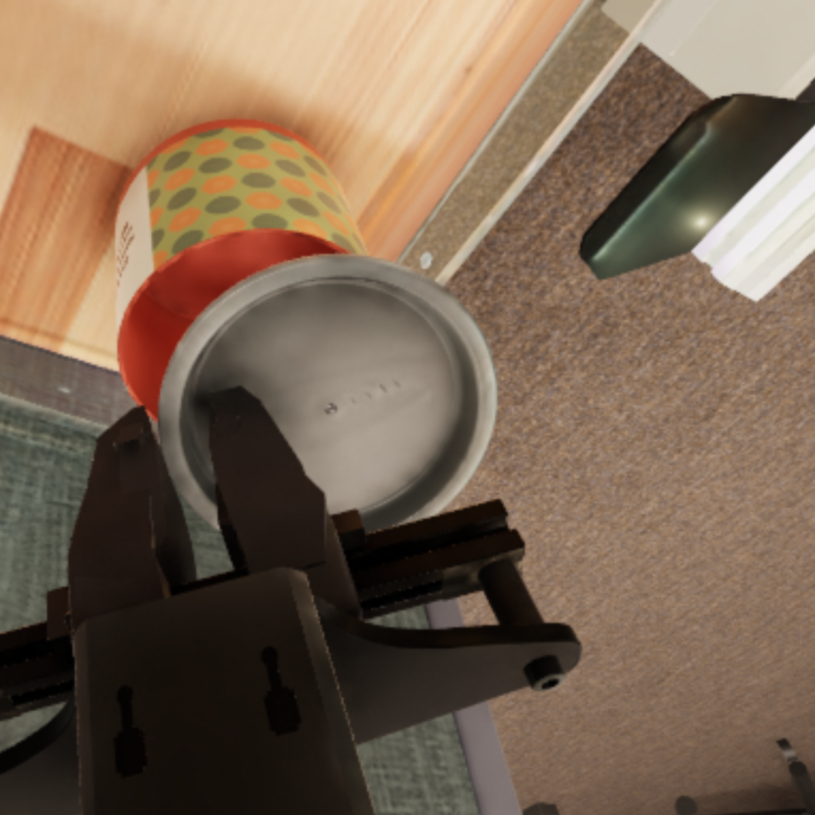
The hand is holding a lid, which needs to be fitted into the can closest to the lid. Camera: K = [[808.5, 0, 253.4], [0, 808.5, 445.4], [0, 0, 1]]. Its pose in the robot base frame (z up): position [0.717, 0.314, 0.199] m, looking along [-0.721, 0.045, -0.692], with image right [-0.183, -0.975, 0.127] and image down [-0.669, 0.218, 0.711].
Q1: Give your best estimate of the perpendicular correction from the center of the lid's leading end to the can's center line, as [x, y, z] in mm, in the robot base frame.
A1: [-5.7, 11.4, 0.0]
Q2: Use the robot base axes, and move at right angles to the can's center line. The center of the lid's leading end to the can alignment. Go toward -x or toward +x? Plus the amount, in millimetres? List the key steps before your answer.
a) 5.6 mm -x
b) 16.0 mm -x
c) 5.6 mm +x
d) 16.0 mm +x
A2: Move to the right ≈ -11.5 mm, along [0.02, -1.00, 0.00]
Move further from the camera ≈ 5.4 mm, along [-1.00, -0.02, 0.00]
x: -11.5 × 0.02 + 5.4 × -1.0 = -5.6 mm
Final answer: a
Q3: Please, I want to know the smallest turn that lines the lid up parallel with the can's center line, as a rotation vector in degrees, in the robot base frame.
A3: [0, -16, 0]
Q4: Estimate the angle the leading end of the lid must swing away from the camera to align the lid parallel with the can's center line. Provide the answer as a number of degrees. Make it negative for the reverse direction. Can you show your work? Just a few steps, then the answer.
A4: If it were straight, the lid would be seen about 45° from end-on
It's seen about 29° from end-on
Its back end leans 45 - 29 = 16° nearer to the camera, so its leading end points further from the camera
Final answer: -16
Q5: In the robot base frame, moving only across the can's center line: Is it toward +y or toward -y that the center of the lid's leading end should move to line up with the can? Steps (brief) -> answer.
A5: Move to the right ≈ -11.5 mm, along [0.02, -1.00, 0.00]
Move further from the camera ≈ 5.4 mm, along [-1.00, -0.02, 0.00]
y: -11.5 × -1.0 + 5.4 × -0.02 = 11.4 mm
Final answer: +y
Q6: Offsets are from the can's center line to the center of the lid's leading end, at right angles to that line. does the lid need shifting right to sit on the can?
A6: no
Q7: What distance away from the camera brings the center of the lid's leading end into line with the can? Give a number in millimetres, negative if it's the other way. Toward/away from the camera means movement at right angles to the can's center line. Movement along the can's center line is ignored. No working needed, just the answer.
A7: 5.4
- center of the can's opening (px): (256, 351)
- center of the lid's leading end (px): (324, 407)
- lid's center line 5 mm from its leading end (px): (328, 419)
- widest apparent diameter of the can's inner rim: 266 px
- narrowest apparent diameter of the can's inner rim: 205 px
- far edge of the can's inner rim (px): (279, 440)
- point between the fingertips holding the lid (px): (187, 439)
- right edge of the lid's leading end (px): (461, 374)
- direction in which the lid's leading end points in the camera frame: [-0.07, -0.50, 0.86]
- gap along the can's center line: 28.8 mm
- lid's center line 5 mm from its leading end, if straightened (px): (329, 425)
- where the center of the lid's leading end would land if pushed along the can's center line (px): (300, 321)
